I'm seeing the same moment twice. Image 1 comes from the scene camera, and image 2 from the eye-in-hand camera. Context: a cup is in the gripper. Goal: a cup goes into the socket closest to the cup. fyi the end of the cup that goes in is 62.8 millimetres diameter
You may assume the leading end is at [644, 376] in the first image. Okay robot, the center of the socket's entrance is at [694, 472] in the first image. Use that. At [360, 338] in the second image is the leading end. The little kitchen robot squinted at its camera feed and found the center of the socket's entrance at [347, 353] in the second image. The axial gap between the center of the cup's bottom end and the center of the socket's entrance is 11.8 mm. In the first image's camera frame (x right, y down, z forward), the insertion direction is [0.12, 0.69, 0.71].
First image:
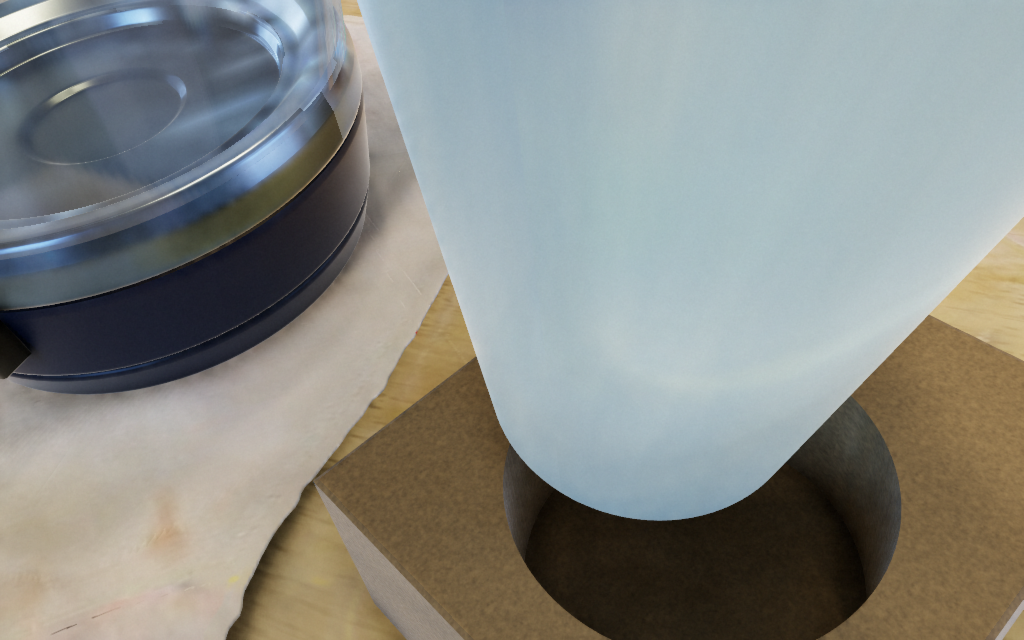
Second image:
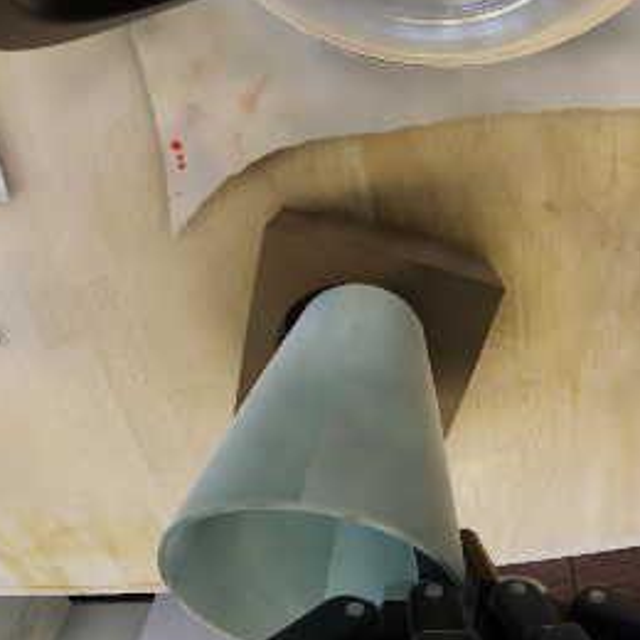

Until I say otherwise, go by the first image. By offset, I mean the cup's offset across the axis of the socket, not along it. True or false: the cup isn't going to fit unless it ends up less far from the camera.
True
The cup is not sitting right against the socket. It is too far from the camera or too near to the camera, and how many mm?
Too far from the camera, by 12 mm.
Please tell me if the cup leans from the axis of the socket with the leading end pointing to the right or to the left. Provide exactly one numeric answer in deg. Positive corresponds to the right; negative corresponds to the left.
-7
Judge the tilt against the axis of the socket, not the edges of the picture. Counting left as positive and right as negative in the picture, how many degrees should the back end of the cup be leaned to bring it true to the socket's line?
7°
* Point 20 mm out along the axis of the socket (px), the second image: [344, 373]
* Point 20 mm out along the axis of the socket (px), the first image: [697, 400]
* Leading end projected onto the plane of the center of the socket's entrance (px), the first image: [645, 417]
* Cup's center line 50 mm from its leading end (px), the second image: [345, 415]
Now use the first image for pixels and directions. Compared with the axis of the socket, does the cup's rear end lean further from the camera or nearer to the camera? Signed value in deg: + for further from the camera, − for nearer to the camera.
-8
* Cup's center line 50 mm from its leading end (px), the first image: [687, 171]
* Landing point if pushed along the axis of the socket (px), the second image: [361, 327]
